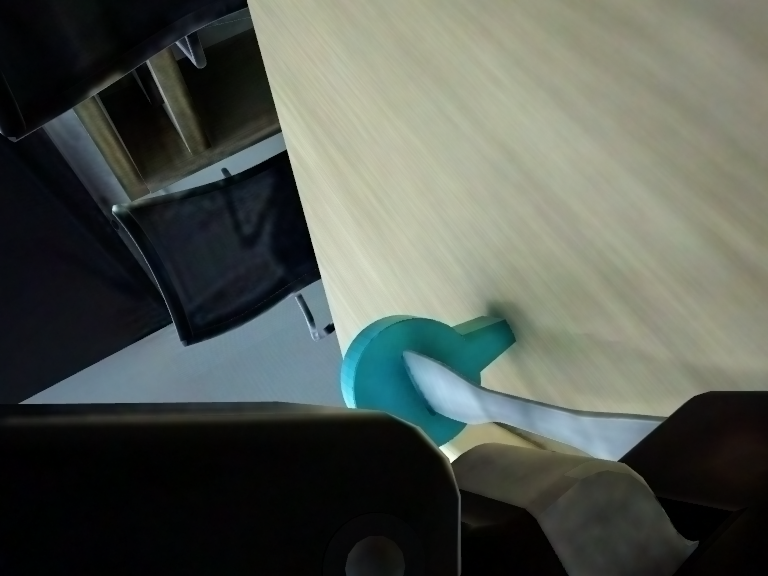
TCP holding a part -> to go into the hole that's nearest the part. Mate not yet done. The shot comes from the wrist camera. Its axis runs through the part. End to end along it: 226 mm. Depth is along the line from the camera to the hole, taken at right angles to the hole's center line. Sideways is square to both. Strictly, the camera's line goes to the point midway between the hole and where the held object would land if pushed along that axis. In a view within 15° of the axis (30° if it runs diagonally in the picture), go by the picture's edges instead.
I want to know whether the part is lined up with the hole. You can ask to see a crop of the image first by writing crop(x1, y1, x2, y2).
crop(360, 290, 520, 450)
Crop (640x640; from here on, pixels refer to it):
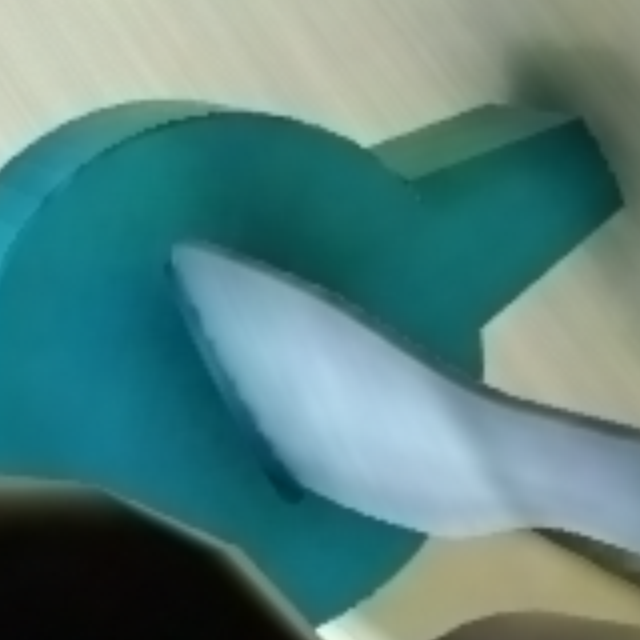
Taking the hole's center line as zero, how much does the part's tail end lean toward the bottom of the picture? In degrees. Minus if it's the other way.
-3
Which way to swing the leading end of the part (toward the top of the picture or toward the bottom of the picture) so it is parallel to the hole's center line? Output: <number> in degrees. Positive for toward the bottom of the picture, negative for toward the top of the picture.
-3
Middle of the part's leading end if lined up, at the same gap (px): (246, 387)
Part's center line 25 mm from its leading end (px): (326, 384)
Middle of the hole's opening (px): (235, 381)
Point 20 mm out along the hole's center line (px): (313, 422)
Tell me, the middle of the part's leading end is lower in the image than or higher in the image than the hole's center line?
Higher
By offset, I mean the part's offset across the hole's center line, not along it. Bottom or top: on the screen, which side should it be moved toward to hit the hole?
bottom
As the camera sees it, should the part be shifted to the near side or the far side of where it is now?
the far side
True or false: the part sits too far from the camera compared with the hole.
False
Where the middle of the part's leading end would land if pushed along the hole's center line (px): (209, 347)
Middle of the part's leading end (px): (220, 352)
